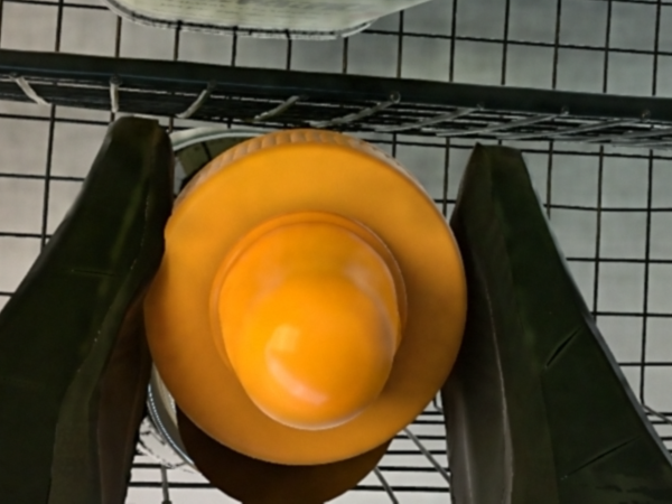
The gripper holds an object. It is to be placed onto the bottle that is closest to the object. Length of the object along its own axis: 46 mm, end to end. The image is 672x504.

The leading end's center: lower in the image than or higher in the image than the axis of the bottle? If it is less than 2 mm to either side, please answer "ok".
Higher

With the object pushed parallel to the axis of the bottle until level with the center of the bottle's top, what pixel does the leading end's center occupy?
(297, 271)

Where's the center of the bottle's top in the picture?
(292, 395)

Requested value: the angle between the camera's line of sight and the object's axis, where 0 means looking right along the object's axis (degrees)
8°

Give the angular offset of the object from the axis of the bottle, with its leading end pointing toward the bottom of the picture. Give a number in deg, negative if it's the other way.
0

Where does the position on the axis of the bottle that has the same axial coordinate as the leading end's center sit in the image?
(298, 406)

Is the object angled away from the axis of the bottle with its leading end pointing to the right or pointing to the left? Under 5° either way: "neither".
Right

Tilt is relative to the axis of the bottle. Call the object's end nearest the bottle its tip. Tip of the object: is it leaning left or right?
Right.

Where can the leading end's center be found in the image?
(304, 277)
